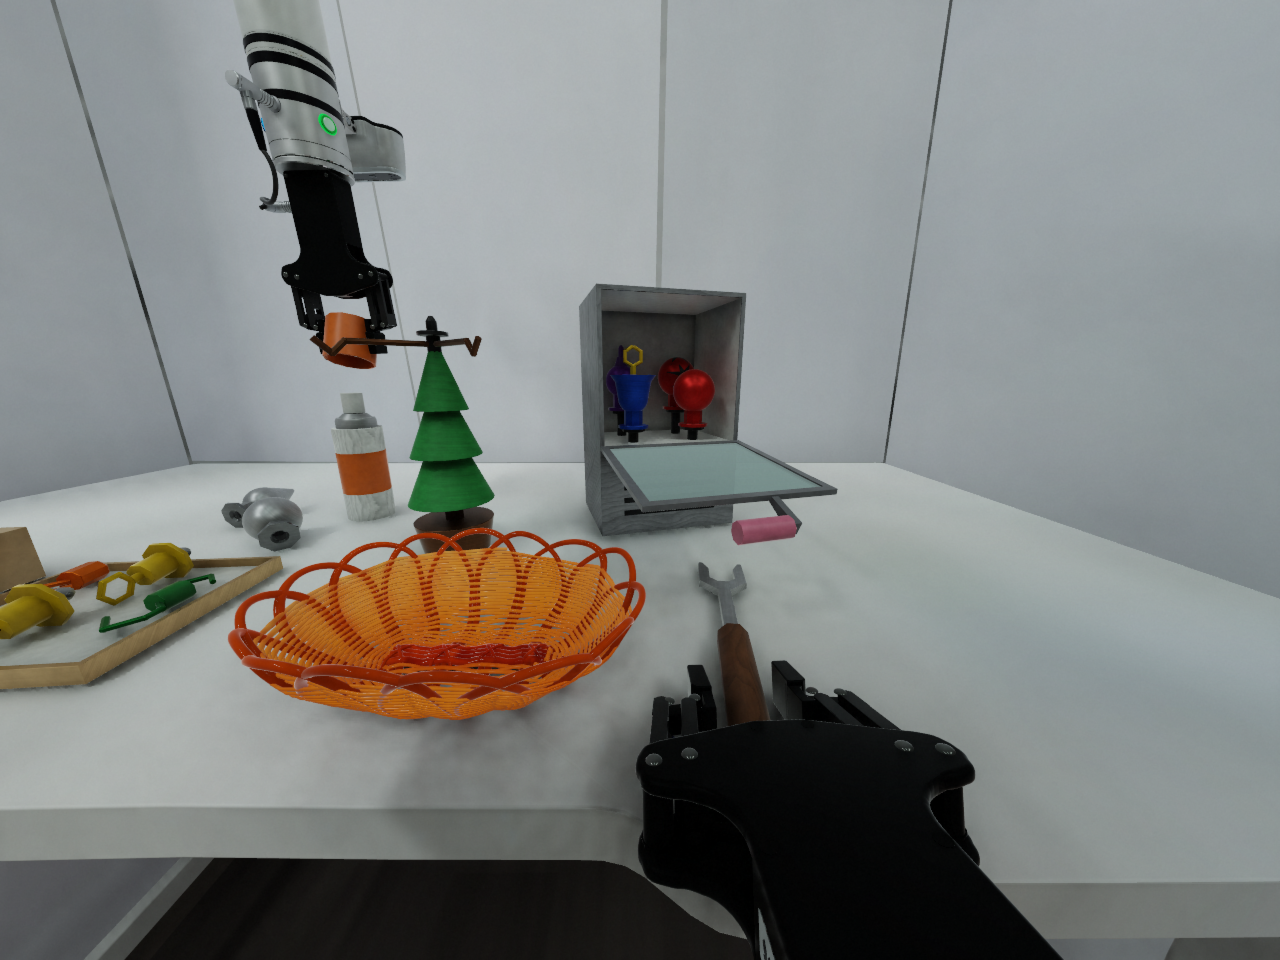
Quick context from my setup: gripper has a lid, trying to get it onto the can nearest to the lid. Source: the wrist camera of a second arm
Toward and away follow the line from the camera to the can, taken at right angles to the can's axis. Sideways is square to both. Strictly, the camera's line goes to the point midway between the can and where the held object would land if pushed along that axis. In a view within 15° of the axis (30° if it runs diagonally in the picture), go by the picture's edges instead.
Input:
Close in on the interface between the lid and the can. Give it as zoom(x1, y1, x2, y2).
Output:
zoom(300, 300, 400, 400)
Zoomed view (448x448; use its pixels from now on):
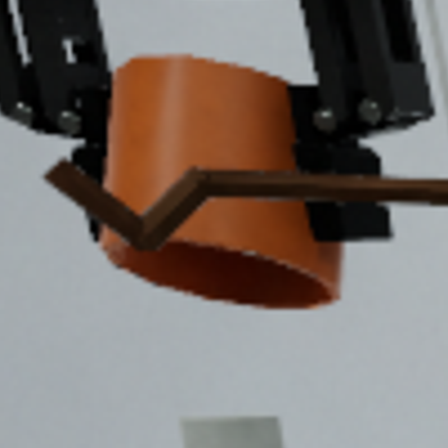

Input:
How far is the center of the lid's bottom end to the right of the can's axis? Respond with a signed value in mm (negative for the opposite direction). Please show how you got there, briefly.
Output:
Bottom at (225, 275), can at (229, 416)
Gap along the axis ≈ 30.2 mm
Pushed straight on, it lands at (249, 415)
Its miss has a component of 20.0 px to the right
Scale that way ≈ 5.45 px/mm
Offset = 20.0 / 5.45 = 3.7 mm
So: 3.7

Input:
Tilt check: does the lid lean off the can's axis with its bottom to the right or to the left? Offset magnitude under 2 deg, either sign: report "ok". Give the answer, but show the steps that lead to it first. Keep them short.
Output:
Bottom at (225, 275)
30 mm back along its center line: (234, 144)
If it were straight, that would be at (200, 131)
The difference has a component of 33.0 px to the right
At about 5.59 px/mm, that's 33.0 / 5.59 = 5.9 mm
Its rear end leans asin(5.9 / 30) = 11° that way, so its bottom points to the left
So: left

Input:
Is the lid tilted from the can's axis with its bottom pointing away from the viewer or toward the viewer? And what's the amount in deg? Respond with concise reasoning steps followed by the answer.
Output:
If it were straight, the lid would be seen about 92° from end-on
It's seen about 107° from end-on
Its rear end leans 107 - 92 = 15° away from the viewer, so its bottom points toward the viewer
So: 15 deg toward

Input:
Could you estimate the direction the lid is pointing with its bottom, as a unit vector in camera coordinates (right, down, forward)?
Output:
[-0.01, 1.00, -0.08]
